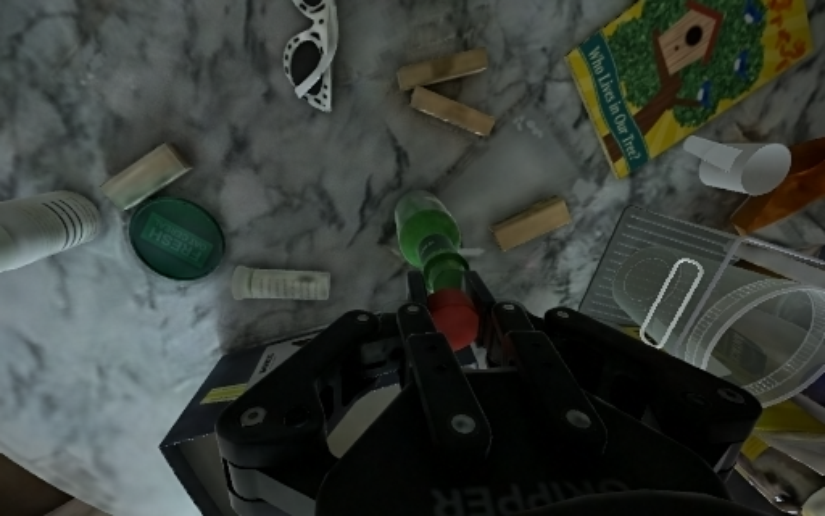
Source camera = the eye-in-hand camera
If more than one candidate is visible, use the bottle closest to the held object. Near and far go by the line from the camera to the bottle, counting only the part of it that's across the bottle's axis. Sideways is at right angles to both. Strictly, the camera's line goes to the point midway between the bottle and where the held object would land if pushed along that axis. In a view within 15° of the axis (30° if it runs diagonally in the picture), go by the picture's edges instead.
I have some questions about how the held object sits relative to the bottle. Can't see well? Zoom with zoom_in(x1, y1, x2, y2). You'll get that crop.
zoom_in(340, 210, 510, 380)
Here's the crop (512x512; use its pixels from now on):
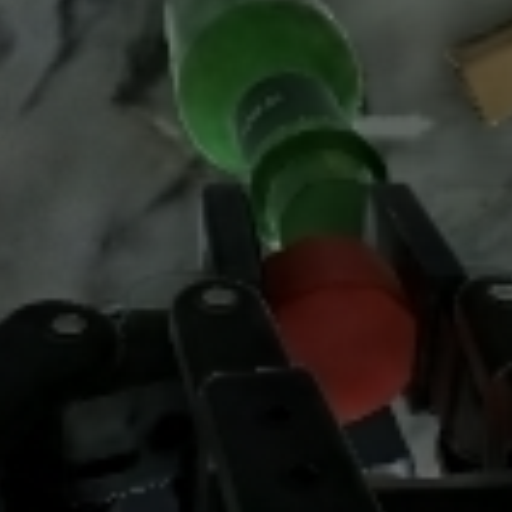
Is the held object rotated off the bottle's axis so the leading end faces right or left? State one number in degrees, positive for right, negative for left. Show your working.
Leading end at x=320, y=302
10 mm back along its center line: x=333, y=338
If it were straight, that would be at x=333, y=337
The difference has a component of 0.2 px right
At about 7.04 px/mm, that's 0.2 / 7.04 = 0.0 mm
Its rear end leans asin(0.0 / 10) = 0° that way
Answer: 0
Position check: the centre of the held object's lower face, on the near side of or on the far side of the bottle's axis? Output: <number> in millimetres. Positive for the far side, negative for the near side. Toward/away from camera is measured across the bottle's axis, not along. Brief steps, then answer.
Leading end at x=320, y=302, bottle at x=334, y=230
Gap along the axis ≈ 28.5 mm
Pushed straight on, it lands at x=292, y=222
Its miss has a component of 23.1 px to the near side
Scale that way ≈ 5.01 px/mm
Offset = 23.1 / 5.01 = 4.6 mm
Answer: -4.6
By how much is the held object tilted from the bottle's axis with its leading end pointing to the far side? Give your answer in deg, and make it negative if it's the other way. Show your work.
If it were straight, the held object would be seen about 32° from end-on
It's seen about 32° from end-on
Its rear end leans 32 - 32 = 0°
Answer: 0
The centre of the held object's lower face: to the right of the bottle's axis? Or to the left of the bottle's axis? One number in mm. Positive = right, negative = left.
-6.4
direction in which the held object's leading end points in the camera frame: [-0.09, -0.36, 0.93]
